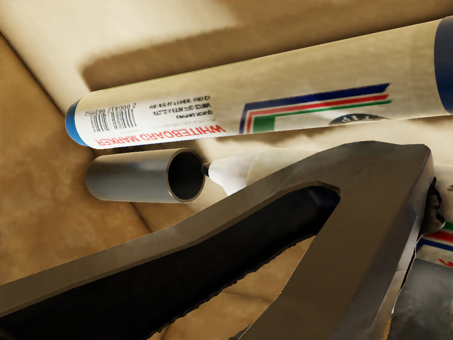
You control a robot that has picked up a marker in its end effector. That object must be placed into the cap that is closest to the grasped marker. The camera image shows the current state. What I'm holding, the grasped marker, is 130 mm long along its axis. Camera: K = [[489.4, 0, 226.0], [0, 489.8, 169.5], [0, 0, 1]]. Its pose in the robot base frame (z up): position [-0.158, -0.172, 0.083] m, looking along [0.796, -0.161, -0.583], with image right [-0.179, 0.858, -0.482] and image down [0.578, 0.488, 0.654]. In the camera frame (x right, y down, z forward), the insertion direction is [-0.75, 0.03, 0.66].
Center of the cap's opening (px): [186, 175]
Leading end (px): [204, 168]
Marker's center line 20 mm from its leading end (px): [251, 176]
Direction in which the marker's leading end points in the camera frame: [-0.59, -0.11, 0.80]
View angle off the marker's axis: 34.0°
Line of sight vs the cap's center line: 44.2°
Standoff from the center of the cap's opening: 7 mm
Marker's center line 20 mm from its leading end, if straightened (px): [264, 165]
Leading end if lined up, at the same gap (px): [203, 174]
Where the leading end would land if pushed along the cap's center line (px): [186, 168]
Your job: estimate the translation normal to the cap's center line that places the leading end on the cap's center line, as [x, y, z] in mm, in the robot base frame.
[0.9, 0.8, 1.3]
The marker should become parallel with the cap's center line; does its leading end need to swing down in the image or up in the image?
Down
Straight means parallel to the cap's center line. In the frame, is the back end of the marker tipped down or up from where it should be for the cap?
down
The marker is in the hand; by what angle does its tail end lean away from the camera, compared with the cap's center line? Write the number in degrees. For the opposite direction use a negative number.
-12.9
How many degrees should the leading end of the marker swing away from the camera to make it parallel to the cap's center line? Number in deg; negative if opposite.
-12.9
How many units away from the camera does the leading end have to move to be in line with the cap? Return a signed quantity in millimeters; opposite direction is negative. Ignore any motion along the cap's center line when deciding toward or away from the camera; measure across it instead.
0
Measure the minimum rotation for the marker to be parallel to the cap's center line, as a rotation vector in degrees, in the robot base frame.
[-11, -10, -2]
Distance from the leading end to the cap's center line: 2 mm
